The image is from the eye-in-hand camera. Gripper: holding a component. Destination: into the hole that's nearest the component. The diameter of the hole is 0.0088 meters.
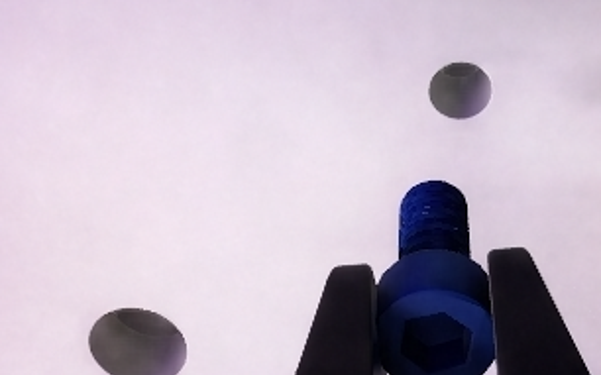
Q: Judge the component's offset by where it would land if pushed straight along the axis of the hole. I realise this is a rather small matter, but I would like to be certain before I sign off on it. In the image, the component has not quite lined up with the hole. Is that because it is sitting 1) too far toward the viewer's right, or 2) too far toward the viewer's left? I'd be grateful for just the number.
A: 2

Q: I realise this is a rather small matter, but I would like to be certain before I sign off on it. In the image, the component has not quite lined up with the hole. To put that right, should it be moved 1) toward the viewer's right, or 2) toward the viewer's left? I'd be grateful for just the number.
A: 1

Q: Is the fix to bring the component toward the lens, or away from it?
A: Away from the lens, 2.5 mm.

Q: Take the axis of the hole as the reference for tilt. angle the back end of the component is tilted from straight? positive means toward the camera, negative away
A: +4.1°
